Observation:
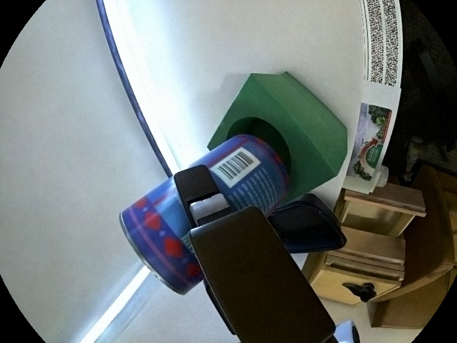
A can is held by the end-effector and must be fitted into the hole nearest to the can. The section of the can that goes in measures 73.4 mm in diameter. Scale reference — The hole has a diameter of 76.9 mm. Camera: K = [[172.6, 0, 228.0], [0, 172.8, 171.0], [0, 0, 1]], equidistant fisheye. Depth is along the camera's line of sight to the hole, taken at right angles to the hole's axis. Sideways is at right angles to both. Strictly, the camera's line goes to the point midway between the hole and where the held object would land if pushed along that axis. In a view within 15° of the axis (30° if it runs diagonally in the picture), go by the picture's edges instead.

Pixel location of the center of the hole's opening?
[254, 156]
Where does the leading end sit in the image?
[256, 170]
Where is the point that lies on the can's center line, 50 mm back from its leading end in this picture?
[215, 203]
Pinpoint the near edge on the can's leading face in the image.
[281, 157]
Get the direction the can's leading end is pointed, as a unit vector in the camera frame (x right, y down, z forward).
[0.71, -0.53, 0.46]
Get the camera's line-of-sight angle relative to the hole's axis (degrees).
43°
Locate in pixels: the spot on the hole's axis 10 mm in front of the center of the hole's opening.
[248, 160]
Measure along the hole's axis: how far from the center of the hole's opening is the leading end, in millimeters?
8.0 mm
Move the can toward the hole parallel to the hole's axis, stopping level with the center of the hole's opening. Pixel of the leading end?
[260, 166]
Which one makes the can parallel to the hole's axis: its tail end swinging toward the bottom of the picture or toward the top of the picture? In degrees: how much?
Up, 6°
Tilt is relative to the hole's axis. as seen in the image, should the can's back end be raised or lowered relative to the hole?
it should be raised.
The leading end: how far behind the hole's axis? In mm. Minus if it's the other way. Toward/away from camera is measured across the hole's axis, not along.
-0.1
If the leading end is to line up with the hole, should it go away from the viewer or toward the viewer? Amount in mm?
Away, 0.1 mm
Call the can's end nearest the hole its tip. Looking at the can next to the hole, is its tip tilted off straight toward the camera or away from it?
Its tip is tilted off toward the camera.
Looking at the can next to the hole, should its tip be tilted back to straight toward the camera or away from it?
Its tip should be tilted back away from the camera.
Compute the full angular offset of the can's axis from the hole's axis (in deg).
11°
